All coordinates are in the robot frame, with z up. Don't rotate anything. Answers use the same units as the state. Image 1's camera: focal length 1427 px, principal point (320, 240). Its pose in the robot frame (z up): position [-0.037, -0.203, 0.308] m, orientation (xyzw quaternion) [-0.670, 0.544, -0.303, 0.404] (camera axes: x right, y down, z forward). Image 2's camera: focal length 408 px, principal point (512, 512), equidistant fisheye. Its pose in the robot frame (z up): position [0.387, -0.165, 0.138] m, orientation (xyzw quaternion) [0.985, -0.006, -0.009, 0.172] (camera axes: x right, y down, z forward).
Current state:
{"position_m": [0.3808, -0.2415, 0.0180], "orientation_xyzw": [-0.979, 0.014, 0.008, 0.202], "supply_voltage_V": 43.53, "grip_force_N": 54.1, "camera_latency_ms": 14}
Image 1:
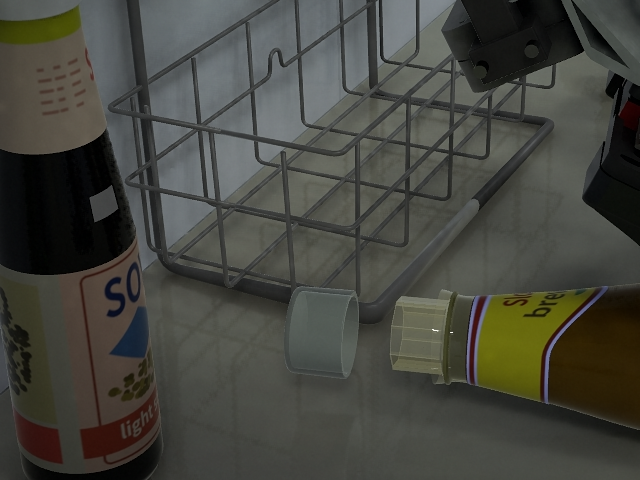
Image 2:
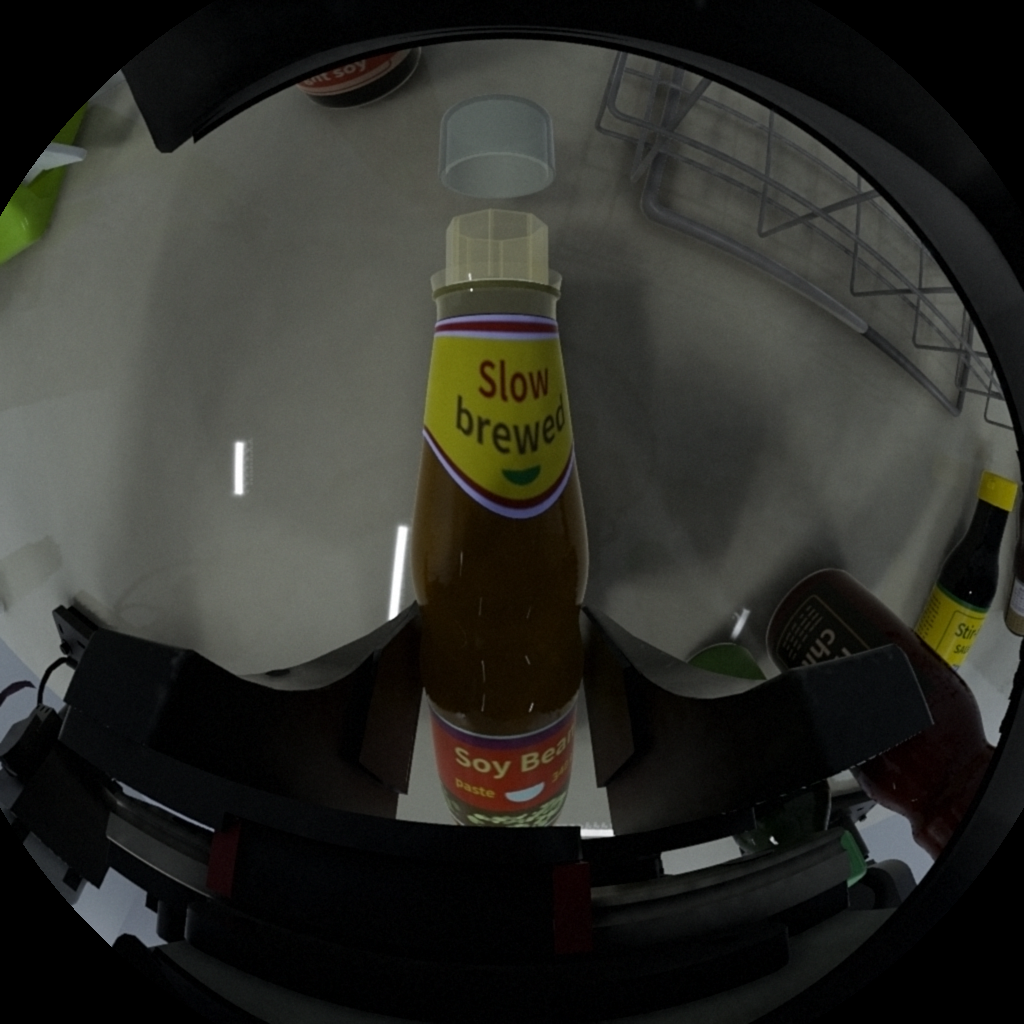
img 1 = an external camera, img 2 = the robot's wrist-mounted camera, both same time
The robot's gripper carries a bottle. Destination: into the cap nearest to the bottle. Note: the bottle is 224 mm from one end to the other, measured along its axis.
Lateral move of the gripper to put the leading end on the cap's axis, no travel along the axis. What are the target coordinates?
[0.3809, -0.2415, 0.0151]
